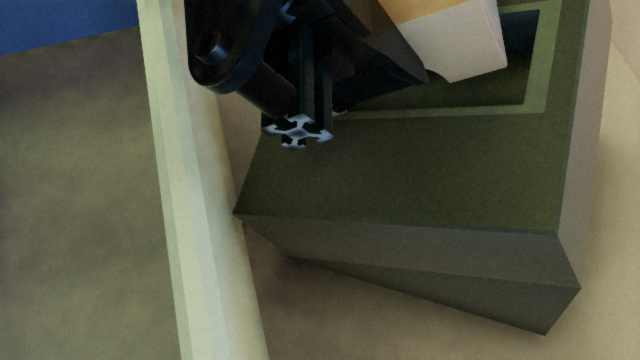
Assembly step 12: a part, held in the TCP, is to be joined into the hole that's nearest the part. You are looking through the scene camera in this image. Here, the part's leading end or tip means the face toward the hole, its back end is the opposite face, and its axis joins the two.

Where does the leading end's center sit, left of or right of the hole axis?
left
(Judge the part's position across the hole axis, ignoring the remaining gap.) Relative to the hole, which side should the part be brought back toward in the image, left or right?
Right
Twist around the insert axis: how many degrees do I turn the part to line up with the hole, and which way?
15.7°, clockwise
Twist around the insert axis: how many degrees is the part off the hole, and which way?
15.7°, counterclockwise
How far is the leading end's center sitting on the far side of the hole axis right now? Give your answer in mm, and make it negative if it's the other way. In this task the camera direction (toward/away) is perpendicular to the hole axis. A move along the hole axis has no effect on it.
5.1
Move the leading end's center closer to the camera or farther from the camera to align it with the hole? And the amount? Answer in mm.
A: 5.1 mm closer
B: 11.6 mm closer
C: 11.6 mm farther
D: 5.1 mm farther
A
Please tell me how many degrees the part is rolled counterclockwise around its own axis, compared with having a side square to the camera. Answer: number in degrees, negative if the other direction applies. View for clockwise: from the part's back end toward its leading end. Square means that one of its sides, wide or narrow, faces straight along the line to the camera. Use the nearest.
-23.4
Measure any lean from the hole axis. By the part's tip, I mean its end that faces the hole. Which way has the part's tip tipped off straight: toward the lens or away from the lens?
Away from the lens, by 6.5°.
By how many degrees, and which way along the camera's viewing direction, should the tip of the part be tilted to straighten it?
6.5° toward the camera
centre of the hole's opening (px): (420, 64)
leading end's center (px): (394, 55)
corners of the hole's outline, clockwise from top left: (340, 33), (540, 8), (523, 104), (314, 113)
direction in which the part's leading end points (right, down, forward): [0.46, 0.37, 0.81]
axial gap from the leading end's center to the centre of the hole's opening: 3.4 mm
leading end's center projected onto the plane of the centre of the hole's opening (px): (398, 62)
